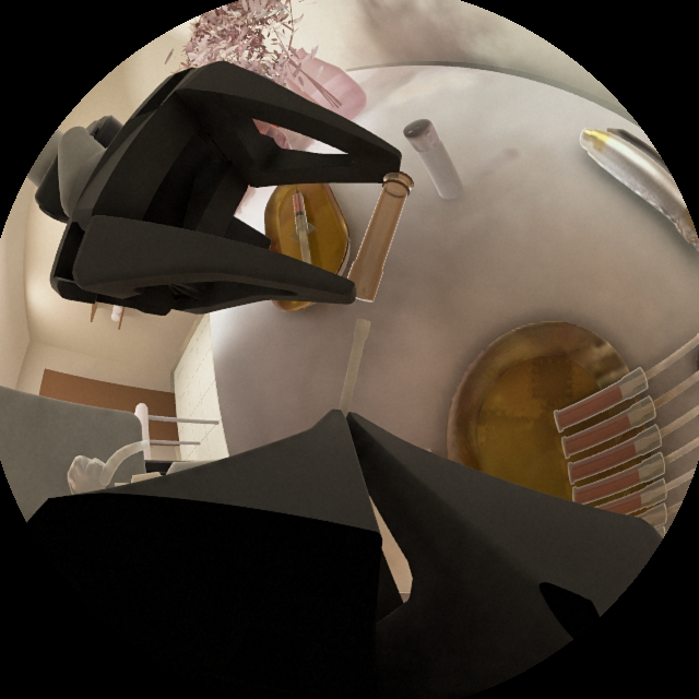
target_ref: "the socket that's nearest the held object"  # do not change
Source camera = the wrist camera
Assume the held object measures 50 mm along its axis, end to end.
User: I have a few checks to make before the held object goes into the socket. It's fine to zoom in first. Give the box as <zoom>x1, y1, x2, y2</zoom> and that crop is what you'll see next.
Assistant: <zoom>300, 270, 440, 410</zoom>
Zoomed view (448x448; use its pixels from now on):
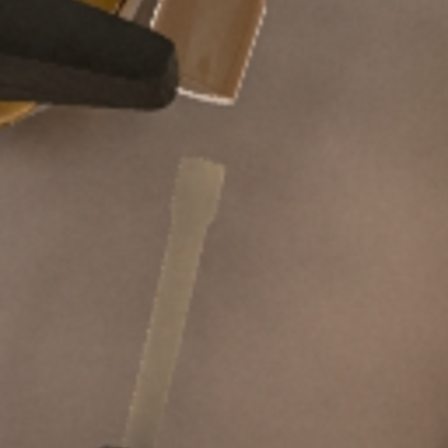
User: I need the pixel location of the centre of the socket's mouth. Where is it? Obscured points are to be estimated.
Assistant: [185, 83]
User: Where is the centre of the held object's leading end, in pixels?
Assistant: [204, 159]
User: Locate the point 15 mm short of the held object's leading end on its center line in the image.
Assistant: [168, 317]
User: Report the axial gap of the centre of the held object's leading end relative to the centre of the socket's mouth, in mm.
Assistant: 6
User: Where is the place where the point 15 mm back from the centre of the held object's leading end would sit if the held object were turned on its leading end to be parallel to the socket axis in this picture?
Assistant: [157, 316]
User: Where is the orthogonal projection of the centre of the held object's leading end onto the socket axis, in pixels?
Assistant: [167, 145]
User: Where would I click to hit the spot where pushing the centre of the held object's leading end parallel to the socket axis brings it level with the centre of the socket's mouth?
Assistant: [221, 99]
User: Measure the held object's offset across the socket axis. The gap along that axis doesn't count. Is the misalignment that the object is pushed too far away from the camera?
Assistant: Yes
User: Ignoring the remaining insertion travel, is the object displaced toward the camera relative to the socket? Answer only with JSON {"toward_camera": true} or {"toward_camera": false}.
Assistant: {"toward_camera": false}
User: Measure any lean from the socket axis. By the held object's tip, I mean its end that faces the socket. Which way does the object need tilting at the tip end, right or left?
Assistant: Right
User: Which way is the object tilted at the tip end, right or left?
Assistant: Left
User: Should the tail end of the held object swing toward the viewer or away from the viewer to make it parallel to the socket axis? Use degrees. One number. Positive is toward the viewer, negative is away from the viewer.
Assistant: 5
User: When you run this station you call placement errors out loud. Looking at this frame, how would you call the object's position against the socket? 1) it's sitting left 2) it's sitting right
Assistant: 2
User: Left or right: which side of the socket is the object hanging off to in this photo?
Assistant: right
